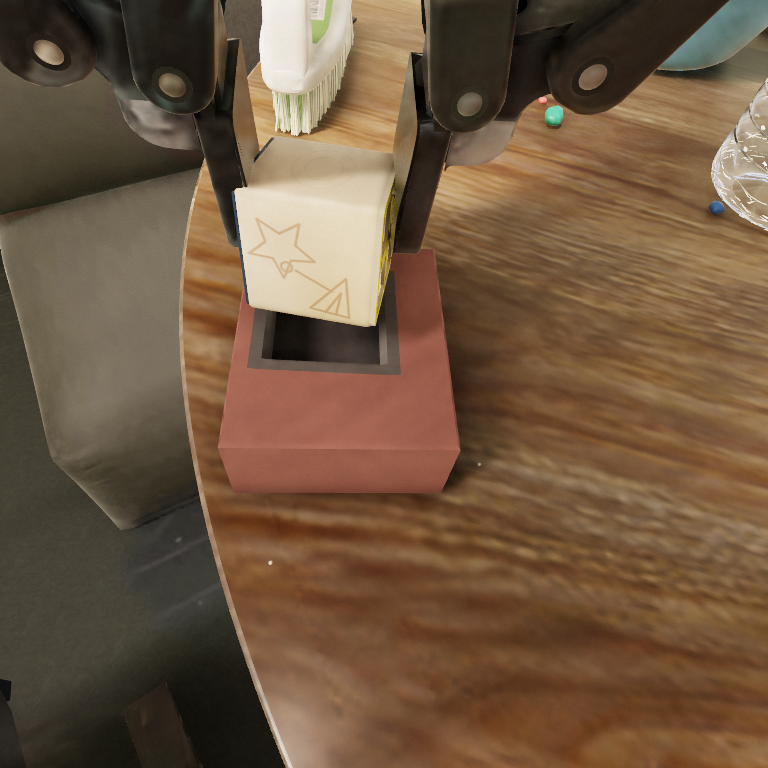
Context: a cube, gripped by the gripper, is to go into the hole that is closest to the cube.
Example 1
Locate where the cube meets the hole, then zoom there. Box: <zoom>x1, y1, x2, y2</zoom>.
<zoom>200, 120, 530, 450</zoom>
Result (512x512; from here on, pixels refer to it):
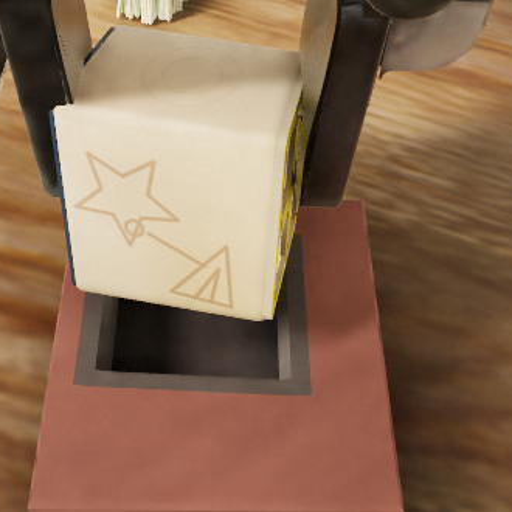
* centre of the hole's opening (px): (196, 302)
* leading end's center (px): (192, 255)
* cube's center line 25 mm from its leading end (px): (193, 107)
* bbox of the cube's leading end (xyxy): [71, 195, 296, 326]
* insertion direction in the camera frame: [-0.09, 0.56, 0.82]
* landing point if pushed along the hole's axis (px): (192, 296)
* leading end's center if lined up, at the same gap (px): (196, 262)
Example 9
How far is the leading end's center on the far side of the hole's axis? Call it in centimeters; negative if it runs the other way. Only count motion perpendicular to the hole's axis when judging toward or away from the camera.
+0.15
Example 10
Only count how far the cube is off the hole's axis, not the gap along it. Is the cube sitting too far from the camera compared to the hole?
Yes
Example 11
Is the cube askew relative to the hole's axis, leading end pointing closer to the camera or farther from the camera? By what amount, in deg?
closer, 11.2 degrees
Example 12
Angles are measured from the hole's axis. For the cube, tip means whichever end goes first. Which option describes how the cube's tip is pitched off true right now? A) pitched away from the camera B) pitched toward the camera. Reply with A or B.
B
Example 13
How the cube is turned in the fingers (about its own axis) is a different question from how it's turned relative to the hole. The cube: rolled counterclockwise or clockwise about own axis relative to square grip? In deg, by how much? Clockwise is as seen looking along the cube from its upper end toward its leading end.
clockwise, 11.8 degrees
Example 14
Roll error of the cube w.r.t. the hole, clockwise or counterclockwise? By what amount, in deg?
clockwise, 10.9 degrees
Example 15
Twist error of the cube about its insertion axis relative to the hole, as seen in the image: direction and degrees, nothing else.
clockwise 10.9°
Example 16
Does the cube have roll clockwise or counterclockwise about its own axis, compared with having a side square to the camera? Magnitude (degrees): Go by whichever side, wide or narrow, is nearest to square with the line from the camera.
clockwise, 12.2 degrees
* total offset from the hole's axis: 0.17 cm
